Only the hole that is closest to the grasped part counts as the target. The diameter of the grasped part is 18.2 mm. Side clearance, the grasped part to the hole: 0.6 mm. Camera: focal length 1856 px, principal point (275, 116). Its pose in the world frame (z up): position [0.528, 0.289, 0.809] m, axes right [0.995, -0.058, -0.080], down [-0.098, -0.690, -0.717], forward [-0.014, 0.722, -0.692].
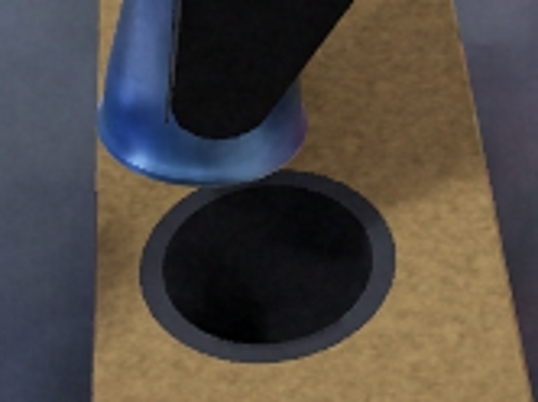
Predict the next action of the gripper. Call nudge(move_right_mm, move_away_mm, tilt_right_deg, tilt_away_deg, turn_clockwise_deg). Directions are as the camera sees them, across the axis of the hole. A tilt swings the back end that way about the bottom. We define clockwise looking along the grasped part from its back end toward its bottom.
nudge(4.1, -1.9, -8, -8, 0)
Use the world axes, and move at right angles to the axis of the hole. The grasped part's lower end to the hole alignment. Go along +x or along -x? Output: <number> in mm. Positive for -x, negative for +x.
-4
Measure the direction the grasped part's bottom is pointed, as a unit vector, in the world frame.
[-0.13, -0.14, -0.98]
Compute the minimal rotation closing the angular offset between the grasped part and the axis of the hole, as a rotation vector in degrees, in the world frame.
[8, -8, 0]
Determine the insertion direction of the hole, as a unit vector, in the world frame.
[0.00, 0.00, -1.00]
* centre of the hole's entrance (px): (267, 261)
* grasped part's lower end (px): (202, 123)
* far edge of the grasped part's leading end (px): (193, 64)
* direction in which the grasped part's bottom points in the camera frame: [-0.05, 0.81, 0.58]
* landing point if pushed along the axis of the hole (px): (221, 252)
